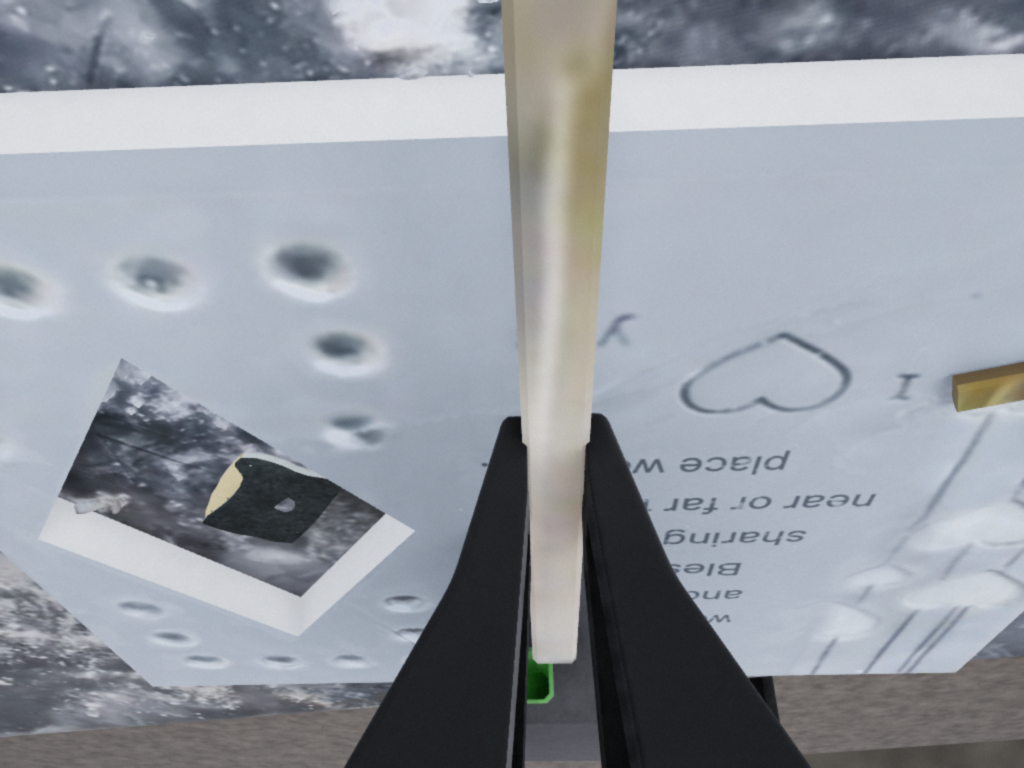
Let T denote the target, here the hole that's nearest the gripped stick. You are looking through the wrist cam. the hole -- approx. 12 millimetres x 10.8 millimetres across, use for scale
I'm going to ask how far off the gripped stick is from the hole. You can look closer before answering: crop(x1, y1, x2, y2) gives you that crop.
crop(410, 540, 630, 760)
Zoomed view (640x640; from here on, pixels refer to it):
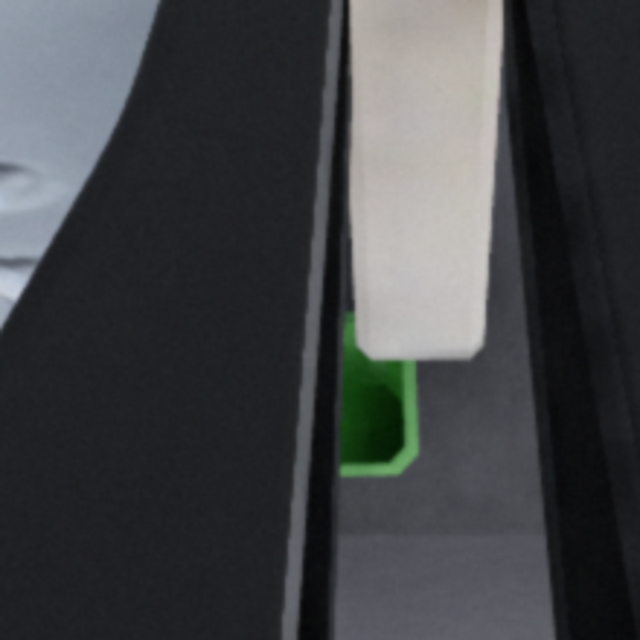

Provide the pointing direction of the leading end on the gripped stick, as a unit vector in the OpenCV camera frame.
[0.03, 0.58, 0.81]

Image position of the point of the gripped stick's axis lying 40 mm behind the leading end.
(420, 75)

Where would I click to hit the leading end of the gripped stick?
(419, 305)

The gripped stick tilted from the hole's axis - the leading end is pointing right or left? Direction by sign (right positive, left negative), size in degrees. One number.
0

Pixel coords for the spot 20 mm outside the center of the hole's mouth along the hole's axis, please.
(319, 302)

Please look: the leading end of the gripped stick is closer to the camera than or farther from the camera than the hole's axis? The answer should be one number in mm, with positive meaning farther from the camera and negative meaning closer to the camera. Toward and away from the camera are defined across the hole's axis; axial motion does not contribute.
2.4

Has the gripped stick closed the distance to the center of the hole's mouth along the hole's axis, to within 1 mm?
no

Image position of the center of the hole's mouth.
(325, 392)

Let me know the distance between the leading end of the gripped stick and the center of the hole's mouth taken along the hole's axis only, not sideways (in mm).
12.3 mm

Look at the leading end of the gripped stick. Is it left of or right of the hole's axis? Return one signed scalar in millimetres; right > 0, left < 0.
7.2

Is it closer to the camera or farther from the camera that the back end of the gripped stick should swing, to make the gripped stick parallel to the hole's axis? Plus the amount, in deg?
closer, 1°

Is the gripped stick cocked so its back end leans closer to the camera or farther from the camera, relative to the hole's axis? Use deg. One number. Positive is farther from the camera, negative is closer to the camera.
1

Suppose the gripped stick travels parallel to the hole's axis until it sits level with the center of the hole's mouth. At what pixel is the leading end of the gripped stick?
(418, 360)
